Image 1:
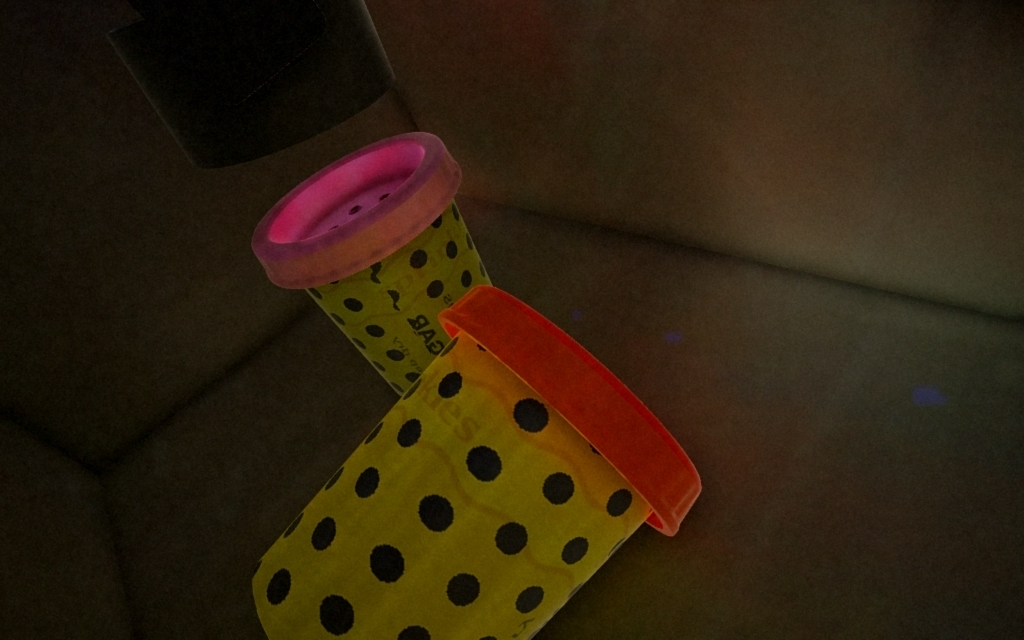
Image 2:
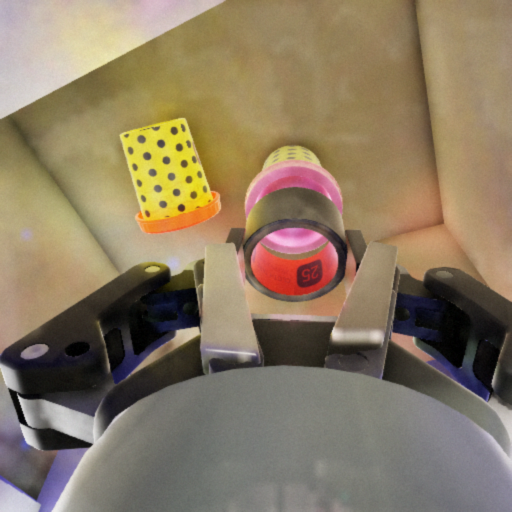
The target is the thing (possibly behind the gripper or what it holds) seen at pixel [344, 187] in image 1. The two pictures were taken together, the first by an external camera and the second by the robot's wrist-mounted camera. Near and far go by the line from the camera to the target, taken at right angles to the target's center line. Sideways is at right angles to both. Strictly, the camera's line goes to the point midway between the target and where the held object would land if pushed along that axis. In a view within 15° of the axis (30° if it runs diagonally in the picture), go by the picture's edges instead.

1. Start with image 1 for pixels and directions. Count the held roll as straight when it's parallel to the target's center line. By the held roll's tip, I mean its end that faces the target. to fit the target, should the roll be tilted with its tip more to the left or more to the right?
right

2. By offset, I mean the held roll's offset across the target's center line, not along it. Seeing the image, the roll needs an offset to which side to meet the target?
The right

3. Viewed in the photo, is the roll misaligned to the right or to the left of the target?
Left
